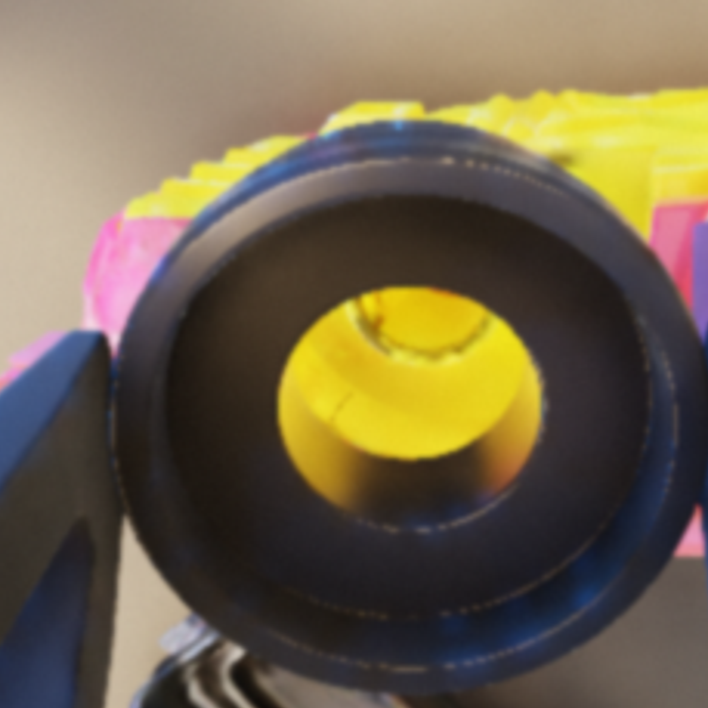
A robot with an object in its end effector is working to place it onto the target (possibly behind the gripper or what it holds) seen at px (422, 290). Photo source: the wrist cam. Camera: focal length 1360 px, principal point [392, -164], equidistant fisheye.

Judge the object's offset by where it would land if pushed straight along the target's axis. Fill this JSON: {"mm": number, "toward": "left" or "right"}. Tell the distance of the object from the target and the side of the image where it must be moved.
{"mm": 6.1, "toward": "left"}
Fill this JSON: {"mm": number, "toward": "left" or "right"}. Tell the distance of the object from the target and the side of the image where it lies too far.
{"mm": 6.1, "toward": "right"}
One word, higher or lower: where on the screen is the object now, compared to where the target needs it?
higher
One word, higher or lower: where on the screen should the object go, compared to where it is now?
lower
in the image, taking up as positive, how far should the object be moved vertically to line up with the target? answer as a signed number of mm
-4.9 mm
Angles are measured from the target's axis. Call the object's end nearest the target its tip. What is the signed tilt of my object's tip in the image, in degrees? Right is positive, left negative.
-11°
